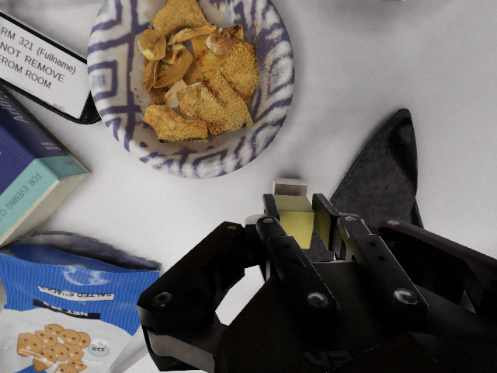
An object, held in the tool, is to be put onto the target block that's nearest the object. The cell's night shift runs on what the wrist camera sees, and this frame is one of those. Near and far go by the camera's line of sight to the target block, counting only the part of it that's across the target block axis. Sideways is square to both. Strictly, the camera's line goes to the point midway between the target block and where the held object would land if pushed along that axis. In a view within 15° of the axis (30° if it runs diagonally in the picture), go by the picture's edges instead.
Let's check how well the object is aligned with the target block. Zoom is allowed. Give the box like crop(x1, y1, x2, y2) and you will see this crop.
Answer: crop(240, 160, 340, 260)
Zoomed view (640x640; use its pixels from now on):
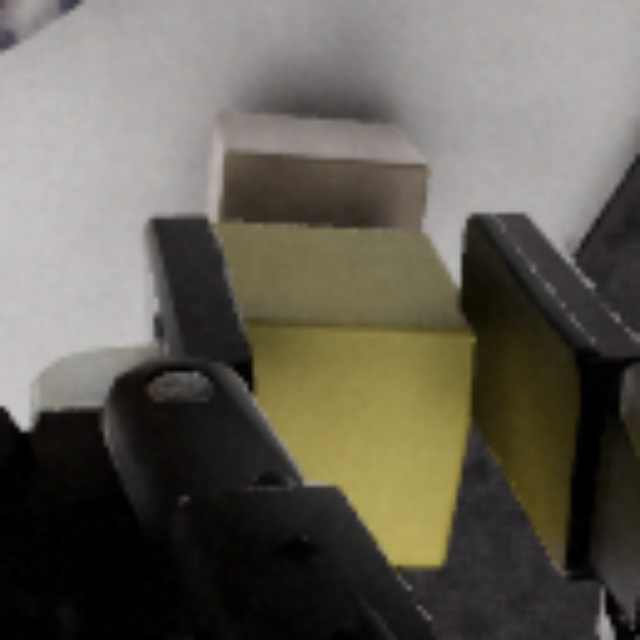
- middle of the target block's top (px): (318, 239)
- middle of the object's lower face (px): (293, 333)
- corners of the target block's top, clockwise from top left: (223, 148), (433, 165), (412, 327), (206, 311)
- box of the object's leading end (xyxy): [163, 217, 429, 442]
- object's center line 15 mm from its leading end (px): (316, 390)
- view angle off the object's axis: 28 degrees
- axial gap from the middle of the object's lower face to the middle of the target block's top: 12.9 mm
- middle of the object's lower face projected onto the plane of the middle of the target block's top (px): (281, 302)

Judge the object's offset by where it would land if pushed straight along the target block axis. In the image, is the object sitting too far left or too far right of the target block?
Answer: Left

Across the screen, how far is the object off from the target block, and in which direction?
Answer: 7.8 mm to the left

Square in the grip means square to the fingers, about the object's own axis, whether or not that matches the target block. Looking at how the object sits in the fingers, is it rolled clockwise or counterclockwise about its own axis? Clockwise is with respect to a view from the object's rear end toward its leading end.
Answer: clockwise

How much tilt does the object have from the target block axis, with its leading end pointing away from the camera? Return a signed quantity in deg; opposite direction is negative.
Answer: -8

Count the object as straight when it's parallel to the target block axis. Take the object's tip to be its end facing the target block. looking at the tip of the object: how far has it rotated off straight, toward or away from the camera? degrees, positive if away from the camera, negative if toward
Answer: -8°

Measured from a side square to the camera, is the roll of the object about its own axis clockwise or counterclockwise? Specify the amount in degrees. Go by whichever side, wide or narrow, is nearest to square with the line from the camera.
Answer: 26 degrees clockwise

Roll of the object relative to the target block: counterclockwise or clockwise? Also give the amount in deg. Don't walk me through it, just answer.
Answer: 0 degrees

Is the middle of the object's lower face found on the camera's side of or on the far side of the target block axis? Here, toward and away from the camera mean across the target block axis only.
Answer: far side

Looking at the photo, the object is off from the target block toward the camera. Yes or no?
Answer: No
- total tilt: 8 degrees
